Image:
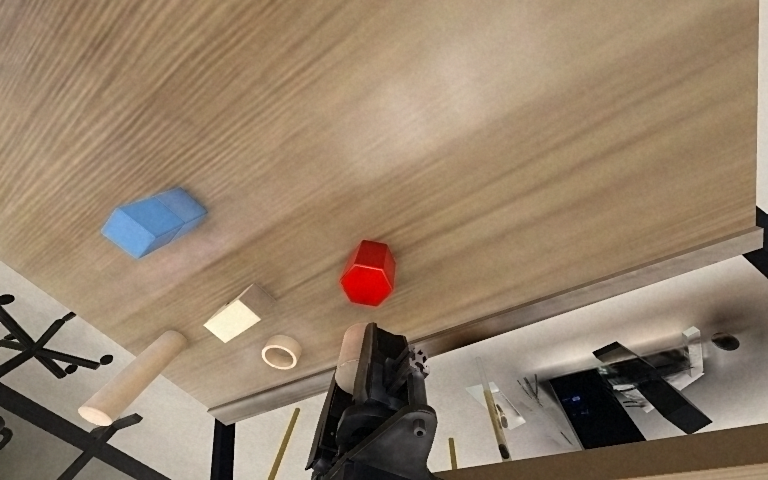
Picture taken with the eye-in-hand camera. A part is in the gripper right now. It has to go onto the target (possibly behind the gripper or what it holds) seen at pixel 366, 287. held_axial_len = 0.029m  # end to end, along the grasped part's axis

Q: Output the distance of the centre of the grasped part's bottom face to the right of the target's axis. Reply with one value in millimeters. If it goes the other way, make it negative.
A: 8
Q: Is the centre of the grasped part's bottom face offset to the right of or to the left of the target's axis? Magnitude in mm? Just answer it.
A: right, 8 mm
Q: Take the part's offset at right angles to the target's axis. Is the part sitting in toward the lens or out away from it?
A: out
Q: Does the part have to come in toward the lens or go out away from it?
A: in
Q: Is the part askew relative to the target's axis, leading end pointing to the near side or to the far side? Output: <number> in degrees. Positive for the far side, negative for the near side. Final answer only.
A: 4
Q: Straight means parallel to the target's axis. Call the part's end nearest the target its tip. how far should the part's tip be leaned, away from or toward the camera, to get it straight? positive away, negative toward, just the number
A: -4°
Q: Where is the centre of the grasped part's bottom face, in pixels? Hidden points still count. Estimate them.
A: (365, 338)
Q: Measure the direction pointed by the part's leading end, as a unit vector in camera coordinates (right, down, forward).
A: [0.03, -0.40, 0.92]
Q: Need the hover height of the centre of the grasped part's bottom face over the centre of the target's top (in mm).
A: 36 mm
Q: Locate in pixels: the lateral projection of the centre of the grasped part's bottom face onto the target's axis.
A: (357, 322)
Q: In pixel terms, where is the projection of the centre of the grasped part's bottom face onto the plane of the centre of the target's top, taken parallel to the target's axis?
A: (373, 302)
